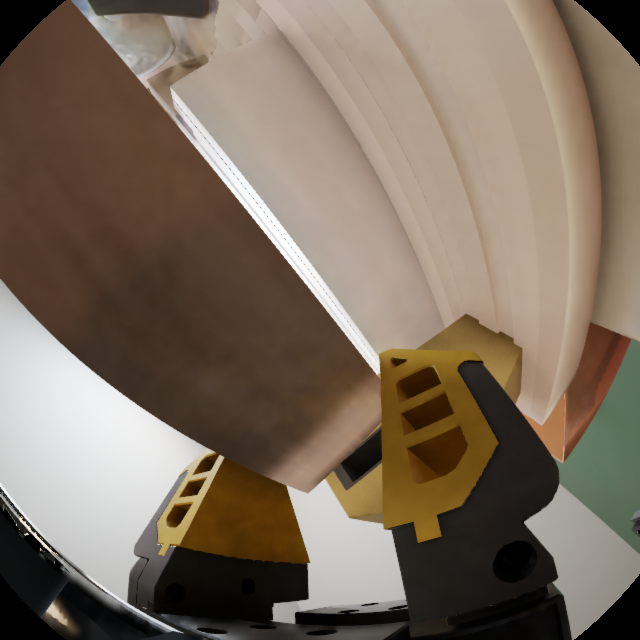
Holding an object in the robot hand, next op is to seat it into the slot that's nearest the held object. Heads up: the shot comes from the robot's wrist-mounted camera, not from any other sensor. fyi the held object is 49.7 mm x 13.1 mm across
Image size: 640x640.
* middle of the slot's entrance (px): (383, 442)
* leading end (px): (344, 441)
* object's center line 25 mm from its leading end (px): (308, 414)
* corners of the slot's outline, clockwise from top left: (340, 463), (411, 400), (428, 416), (353, 482)
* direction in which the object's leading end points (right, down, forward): [0.54, 0.65, 0.54]
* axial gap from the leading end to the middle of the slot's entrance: 39.8 mm
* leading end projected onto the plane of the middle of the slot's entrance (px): (381, 465)
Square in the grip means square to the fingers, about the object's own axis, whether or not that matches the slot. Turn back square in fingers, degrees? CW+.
+30°
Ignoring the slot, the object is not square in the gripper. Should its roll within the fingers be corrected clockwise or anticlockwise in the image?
Clockwise
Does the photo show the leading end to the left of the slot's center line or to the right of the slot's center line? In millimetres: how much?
2.6 mm left
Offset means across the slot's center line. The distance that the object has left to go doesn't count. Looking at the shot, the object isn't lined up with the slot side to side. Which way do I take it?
Right
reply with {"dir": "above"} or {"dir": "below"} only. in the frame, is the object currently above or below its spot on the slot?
{"dir": "below"}
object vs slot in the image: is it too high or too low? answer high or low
low
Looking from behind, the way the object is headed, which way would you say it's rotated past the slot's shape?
Counterclockwise.
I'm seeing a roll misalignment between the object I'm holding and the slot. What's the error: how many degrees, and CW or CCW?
6° CCW
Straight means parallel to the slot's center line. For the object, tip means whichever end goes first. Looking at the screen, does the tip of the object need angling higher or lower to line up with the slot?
Higher
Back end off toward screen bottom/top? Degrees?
Toward screen top, 2°
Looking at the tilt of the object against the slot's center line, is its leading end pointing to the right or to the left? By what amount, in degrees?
1 degree right
